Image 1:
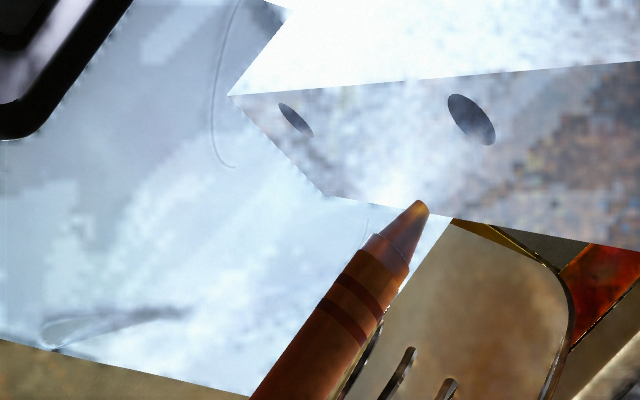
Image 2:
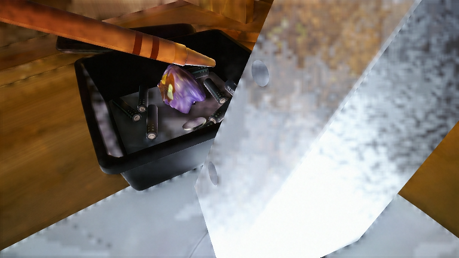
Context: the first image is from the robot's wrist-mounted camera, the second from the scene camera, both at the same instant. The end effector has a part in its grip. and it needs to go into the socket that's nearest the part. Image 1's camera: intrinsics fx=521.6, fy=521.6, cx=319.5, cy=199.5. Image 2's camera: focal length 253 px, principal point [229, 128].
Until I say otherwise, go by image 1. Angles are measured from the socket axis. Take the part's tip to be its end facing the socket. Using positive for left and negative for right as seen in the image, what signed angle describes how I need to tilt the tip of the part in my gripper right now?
3°
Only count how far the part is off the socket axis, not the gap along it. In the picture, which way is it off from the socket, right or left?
right
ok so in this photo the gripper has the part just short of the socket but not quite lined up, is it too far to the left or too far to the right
too far to the right
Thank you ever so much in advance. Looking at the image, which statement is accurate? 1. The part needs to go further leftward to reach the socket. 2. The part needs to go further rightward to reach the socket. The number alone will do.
1
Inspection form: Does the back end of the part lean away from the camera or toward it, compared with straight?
The back end leans 5° toward the camera.
